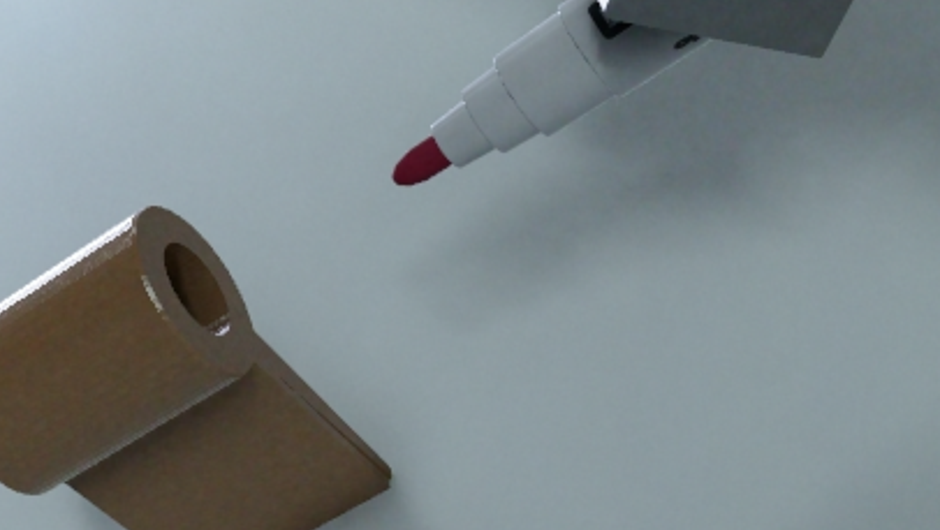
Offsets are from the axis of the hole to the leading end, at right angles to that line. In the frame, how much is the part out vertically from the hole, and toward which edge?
2 mm, toward the bottom edge

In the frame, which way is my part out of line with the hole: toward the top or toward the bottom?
bottom

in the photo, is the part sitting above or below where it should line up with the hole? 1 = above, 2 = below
2
